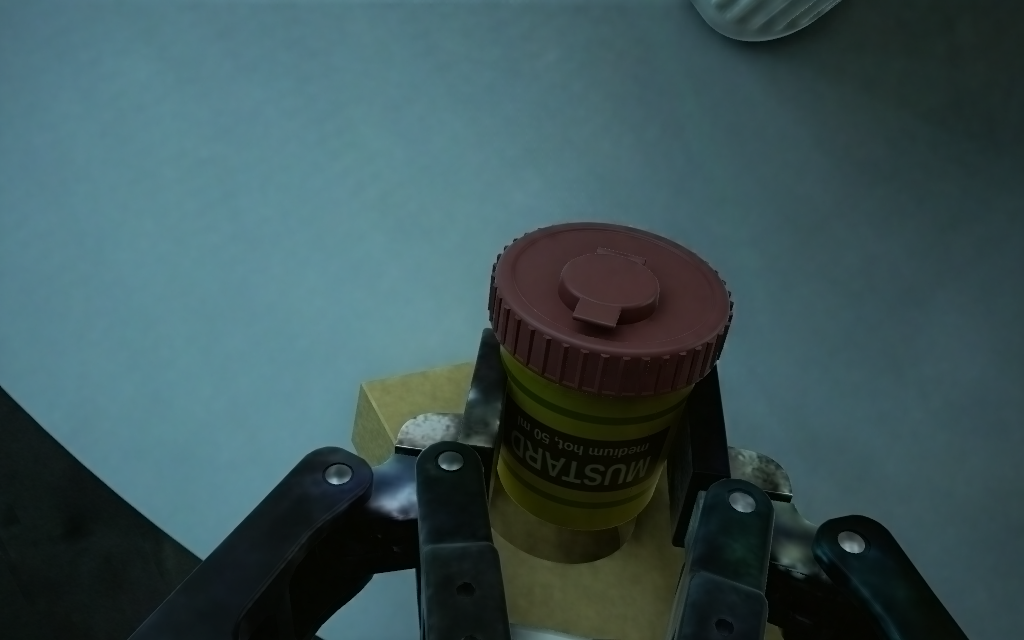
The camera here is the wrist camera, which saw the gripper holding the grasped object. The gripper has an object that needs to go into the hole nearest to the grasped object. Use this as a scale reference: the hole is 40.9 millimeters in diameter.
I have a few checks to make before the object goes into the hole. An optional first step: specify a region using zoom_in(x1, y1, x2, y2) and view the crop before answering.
zoom_in(360, 140, 800, 580)
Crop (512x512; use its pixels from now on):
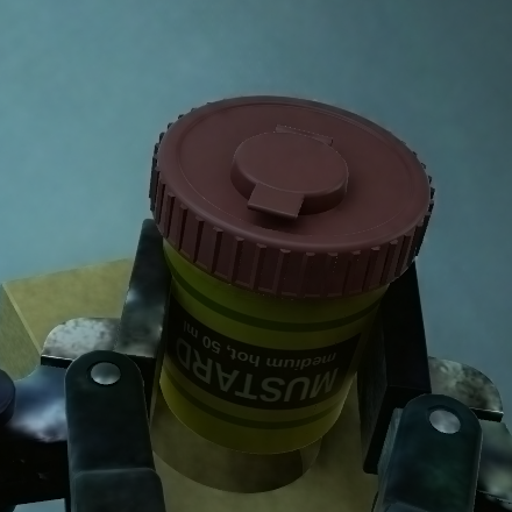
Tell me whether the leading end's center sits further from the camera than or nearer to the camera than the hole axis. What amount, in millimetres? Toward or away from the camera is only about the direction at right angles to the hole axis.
2.3 mm further
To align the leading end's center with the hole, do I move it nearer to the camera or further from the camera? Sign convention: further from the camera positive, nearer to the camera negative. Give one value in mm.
-2.3
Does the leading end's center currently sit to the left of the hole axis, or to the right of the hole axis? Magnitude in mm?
2.5 mm right
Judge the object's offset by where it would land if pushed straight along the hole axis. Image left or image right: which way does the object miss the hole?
Image right
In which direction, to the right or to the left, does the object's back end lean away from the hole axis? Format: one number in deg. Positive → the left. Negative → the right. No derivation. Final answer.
7.8
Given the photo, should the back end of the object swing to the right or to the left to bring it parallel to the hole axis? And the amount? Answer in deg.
7.8° right
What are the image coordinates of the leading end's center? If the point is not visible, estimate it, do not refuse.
(250,384)
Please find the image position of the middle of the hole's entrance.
(227,408)
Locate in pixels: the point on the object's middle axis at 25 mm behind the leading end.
(268,291)
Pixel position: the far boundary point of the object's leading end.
(273,326)
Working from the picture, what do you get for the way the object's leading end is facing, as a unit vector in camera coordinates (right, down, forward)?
[-0.10, 0.80, 0.59]
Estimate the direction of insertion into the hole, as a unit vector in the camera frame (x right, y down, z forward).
[-0.23, 0.76, 0.61]
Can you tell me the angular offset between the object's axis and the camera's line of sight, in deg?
44.9
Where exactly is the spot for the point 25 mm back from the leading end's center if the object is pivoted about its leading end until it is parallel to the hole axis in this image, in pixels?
(286,297)
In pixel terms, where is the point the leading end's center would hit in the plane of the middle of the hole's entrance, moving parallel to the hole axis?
(241,405)
